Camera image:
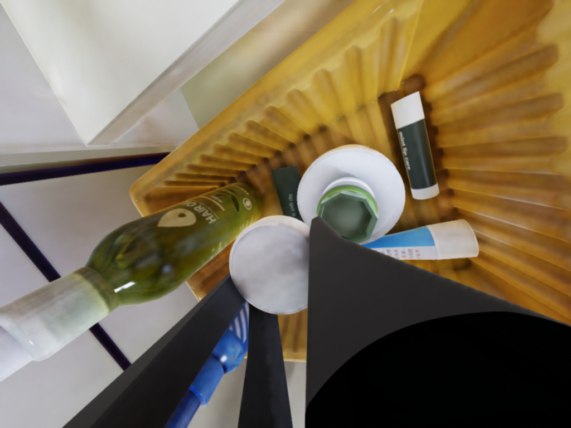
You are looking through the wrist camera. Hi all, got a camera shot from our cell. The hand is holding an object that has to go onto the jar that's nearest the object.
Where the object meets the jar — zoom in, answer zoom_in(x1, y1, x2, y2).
zoom_in(240, 160, 470, 390)
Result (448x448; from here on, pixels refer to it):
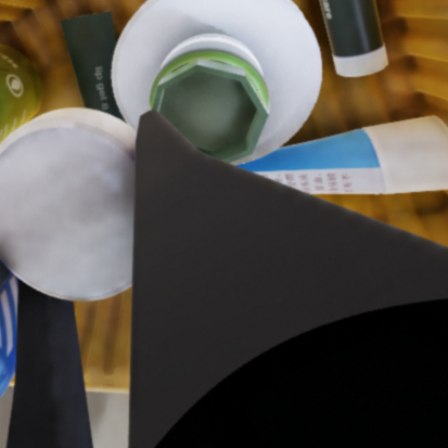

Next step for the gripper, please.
Swing the object's back end 3 deg to the left and 15 deg away from the viewer, pivoting on its leading end. Shift the object 18.0 mm to the right and 10.4 mm toward the viewer. Then push it straight on.

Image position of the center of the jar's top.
[205, 120]

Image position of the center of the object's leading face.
[79, 191]

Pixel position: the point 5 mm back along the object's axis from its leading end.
[72, 202]

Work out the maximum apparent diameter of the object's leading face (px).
174 px

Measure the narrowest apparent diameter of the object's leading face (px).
156 px

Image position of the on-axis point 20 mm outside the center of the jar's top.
[198, 163]

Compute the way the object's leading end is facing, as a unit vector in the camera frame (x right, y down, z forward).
[0.22, -0.15, 0.97]

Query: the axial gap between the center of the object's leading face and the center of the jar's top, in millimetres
28.6 mm

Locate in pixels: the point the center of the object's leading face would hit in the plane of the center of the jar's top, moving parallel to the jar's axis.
[120, 127]

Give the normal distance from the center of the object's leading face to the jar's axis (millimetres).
20.8 mm
